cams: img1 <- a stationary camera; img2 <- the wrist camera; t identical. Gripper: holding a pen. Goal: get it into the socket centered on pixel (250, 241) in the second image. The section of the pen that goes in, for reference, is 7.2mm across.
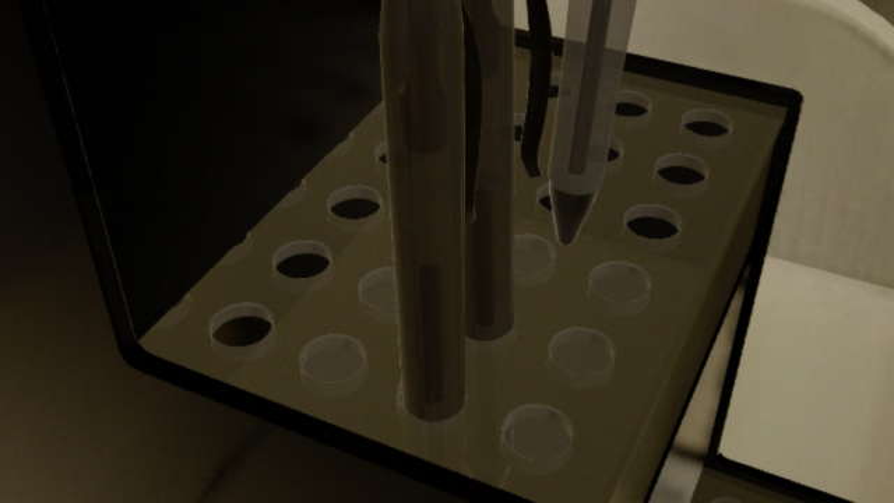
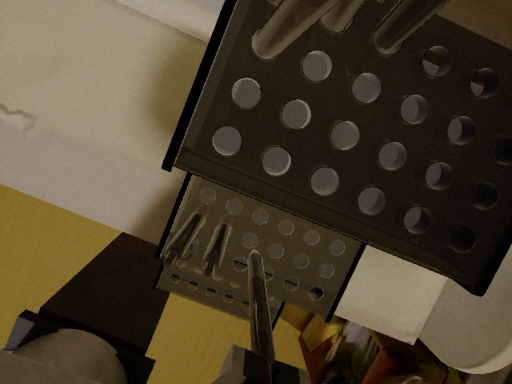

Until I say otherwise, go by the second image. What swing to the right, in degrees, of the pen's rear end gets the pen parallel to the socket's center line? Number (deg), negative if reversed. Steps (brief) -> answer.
Leading end at [254, 251]
50 mm back along its center line: [256, 281]
If it were straight, that would be at [257, 276]
The difference has a component of 1.5 px to the left
At about 1.64 px/mm, that's 1.5 / 1.64 = 0.9 mm
Its rear end leans asin(0.9 / 50) = 1° that way, so its leading end points to the right
So: +1
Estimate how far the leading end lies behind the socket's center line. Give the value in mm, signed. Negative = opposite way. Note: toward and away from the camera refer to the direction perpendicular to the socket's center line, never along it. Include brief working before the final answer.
The second image: leading end at [254, 251], socket at [250, 241]
The first image: leading end at [565, 241], socket at [526, 253]
Let g be the gap along the axis, d the offset away from the second image's camera, and s the offset to the right in the second image
s ≈ 1.9 mm
In the second image it looks 7.9 mm out along the axis: 0.28 g + 0.96 d - 0.01 s = 7.9
In the first image it looks 2.6 mm out along the axis: 0.78 g + 0.09 d + 0.62 s = 2.6
Solving: g = 0.9 mm, d = 8.0 mm
So: +8.0
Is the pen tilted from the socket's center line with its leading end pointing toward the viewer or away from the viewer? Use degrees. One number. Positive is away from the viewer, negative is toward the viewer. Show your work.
If it were straight, the pen would be seen about 18° from end-on
It's seen about 21° from end-on
Its rear end leans 21 - 18 = 3° away from the viewer, so its leading end points toward the viewer
So: -3
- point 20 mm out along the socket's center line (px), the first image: [529, 168]
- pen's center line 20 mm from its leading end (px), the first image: [578, 157]
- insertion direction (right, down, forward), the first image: [0.02, 0.78, 0.63]
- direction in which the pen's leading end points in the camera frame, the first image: [-0.05, 0.77, 0.64]
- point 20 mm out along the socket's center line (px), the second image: [251, 249]
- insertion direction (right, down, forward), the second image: [-0.05, -0.16, 0.99]
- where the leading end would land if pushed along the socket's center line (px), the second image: [254, 251]
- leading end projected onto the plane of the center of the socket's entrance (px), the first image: [565, 245]
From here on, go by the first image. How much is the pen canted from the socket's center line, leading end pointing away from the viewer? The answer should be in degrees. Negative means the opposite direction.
0
